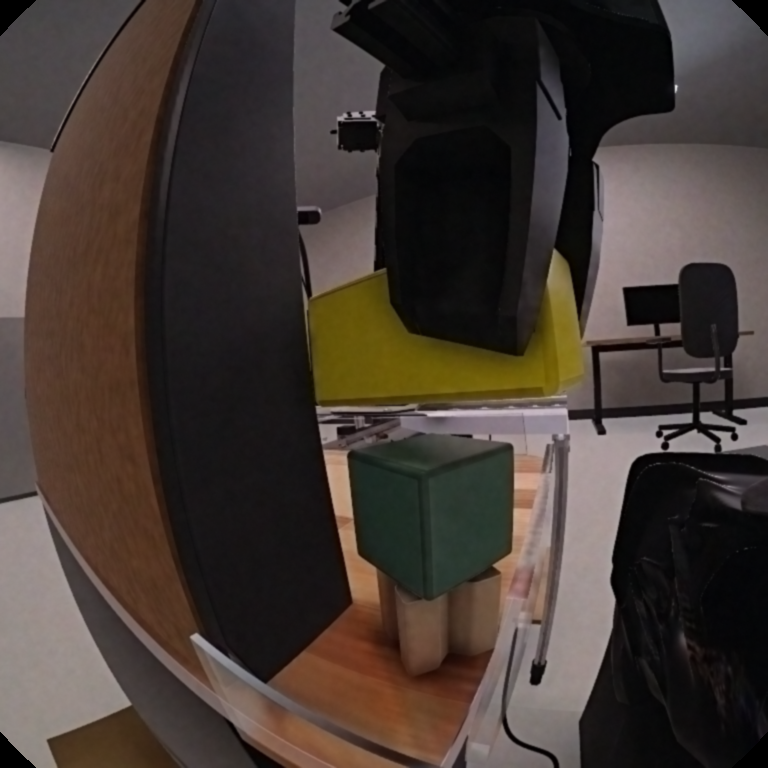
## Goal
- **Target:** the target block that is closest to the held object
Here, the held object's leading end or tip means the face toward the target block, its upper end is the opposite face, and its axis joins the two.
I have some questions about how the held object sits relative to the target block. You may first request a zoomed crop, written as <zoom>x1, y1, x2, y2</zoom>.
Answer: <zoom>280, 240, 670, 630</zoom>
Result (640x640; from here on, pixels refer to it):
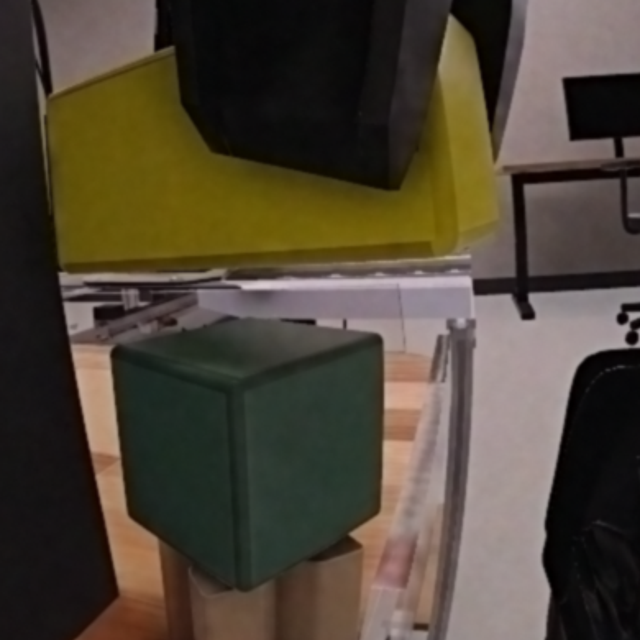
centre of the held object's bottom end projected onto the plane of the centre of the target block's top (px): (273, 338)
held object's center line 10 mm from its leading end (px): (261, 187)
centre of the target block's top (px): (243, 340)
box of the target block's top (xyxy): [105, 314, 388, 382]
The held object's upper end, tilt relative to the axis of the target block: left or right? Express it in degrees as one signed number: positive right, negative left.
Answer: -1
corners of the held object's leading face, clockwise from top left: (55, 276), (174, 257), (501, 235), (455, 259)
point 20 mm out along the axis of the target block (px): (233, 200)
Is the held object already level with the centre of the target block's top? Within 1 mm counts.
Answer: no
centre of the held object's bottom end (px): (268, 258)
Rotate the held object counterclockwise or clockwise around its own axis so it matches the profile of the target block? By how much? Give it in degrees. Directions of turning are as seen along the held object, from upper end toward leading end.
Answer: clockwise, 14°
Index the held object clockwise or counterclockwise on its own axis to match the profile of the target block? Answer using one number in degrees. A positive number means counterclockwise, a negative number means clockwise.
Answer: -14
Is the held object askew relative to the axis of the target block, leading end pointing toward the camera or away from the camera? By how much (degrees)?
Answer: toward, 1°
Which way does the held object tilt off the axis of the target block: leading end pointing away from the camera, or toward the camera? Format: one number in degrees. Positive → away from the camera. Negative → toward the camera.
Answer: -1
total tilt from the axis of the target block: 2°
